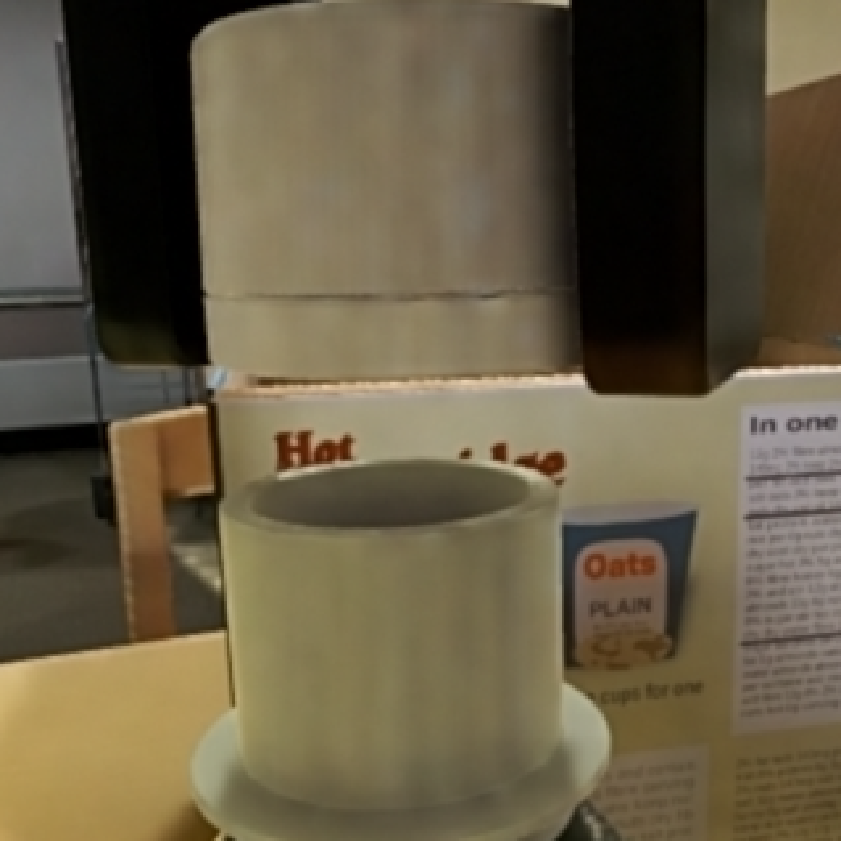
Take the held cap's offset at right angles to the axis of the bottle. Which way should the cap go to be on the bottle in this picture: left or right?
left
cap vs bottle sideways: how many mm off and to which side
3.6 mm, right
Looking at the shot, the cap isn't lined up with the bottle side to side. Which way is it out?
Right
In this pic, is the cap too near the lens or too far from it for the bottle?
Too near
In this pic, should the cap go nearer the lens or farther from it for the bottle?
Farther
